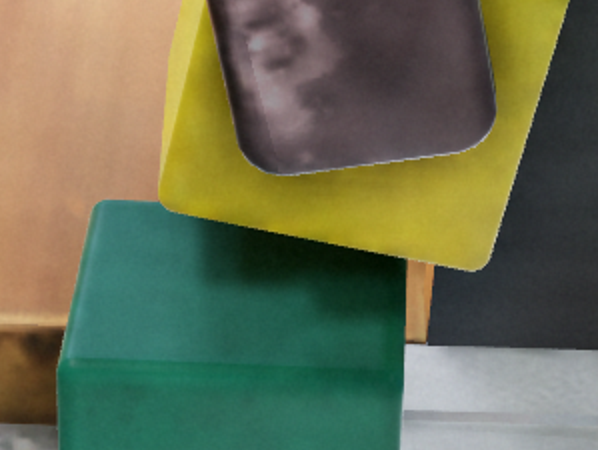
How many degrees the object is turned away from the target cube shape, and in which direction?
2.2° counterclockwise

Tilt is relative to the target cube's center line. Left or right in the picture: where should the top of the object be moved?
Left

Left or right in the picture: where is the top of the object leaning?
Right

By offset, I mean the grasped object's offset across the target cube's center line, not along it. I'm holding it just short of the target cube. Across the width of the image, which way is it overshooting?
To the right.

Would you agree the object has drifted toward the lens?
No

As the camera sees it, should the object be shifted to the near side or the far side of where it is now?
the near side

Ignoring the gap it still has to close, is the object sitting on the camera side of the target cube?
No
